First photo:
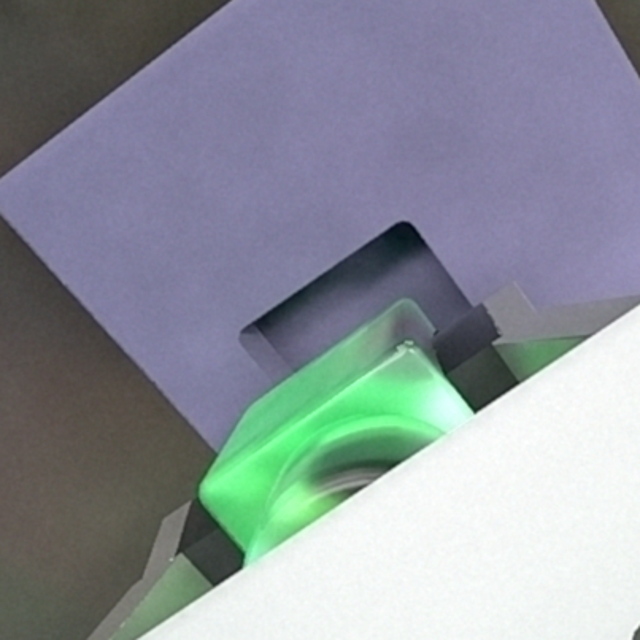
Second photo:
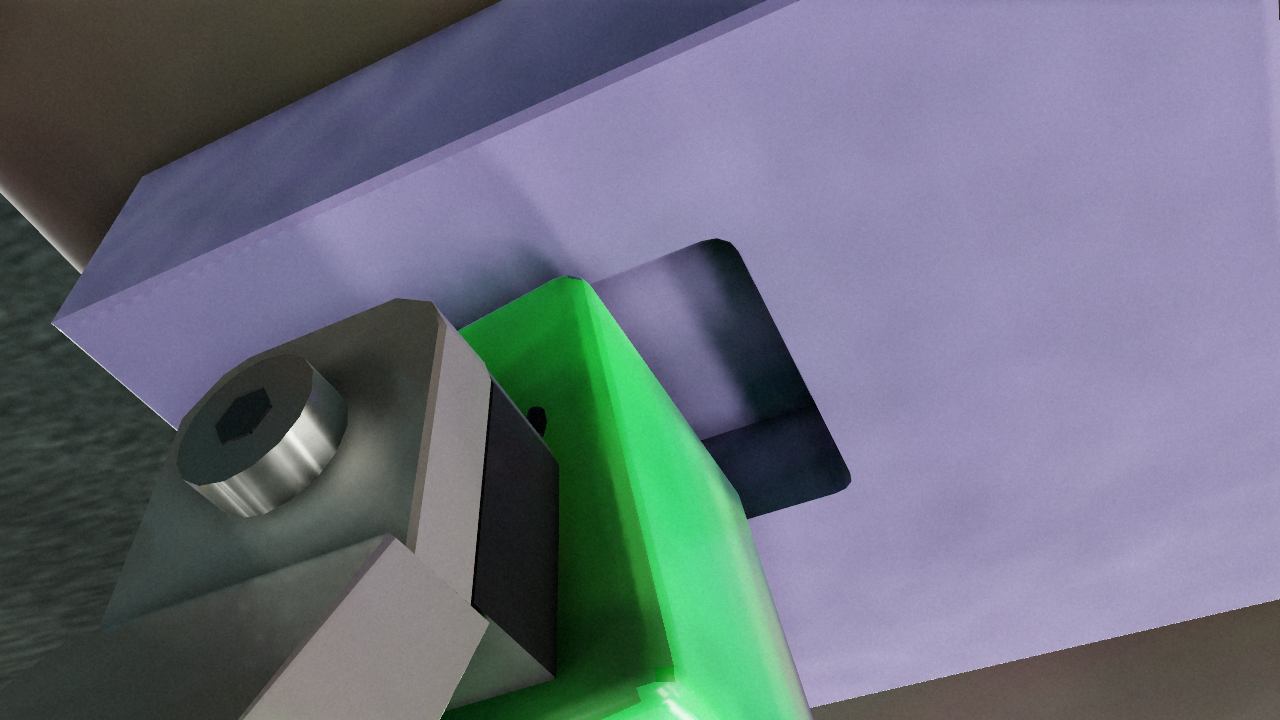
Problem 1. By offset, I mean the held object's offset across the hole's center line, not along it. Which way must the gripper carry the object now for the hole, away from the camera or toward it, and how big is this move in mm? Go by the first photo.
Toward the camera, 10.4 mm.
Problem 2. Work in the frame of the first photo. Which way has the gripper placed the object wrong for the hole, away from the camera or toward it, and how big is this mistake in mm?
Away from the camera, 10.4 mm.
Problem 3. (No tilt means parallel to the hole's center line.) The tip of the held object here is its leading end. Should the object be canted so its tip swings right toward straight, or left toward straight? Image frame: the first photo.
Left
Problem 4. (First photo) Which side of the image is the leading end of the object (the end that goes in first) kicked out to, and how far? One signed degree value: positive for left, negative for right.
-3°
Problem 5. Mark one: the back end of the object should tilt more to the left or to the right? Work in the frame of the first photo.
right
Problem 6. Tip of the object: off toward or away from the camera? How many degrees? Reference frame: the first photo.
Away, 10°
